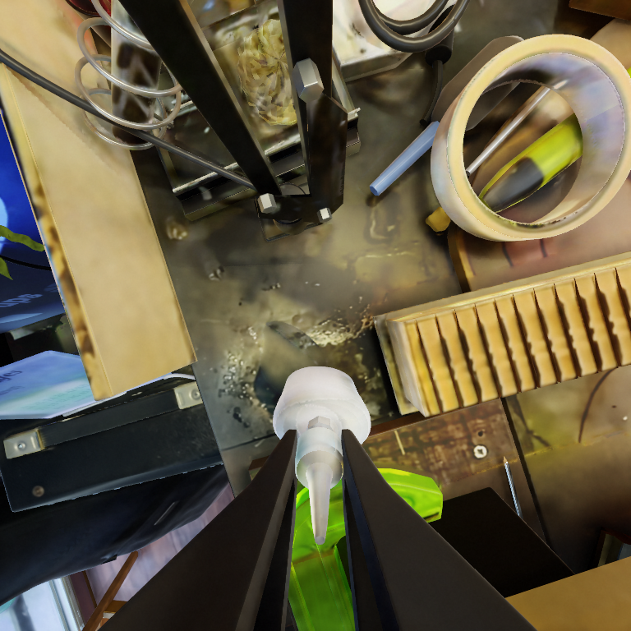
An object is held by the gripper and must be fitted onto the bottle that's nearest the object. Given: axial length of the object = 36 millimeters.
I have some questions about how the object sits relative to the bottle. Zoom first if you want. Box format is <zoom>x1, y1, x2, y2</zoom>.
<zoom>220, 390, 430, 600</zoom>
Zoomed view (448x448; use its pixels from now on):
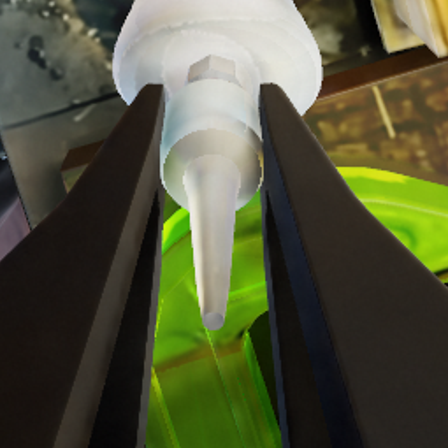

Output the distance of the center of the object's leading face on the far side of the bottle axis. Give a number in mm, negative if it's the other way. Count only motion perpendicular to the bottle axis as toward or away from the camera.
-2.7

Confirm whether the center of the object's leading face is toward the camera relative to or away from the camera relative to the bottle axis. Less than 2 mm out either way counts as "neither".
Toward

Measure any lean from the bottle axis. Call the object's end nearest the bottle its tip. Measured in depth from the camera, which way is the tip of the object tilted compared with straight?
Toward the camera

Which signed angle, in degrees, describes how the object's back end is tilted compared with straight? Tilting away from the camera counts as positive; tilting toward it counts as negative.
+10°

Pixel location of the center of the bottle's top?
(214, 101)

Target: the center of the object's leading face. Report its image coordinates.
(211, 124)

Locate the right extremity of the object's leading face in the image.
(261, 124)

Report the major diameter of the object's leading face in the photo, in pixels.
100 px

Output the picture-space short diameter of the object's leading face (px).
90 px

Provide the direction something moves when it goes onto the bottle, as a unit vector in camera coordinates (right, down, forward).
[0.02, -0.02, 1.00]

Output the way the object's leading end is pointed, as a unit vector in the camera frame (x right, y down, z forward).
[0.01, -0.19, 0.98]

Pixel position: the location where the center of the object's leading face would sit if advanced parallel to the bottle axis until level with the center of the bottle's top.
(212, 87)
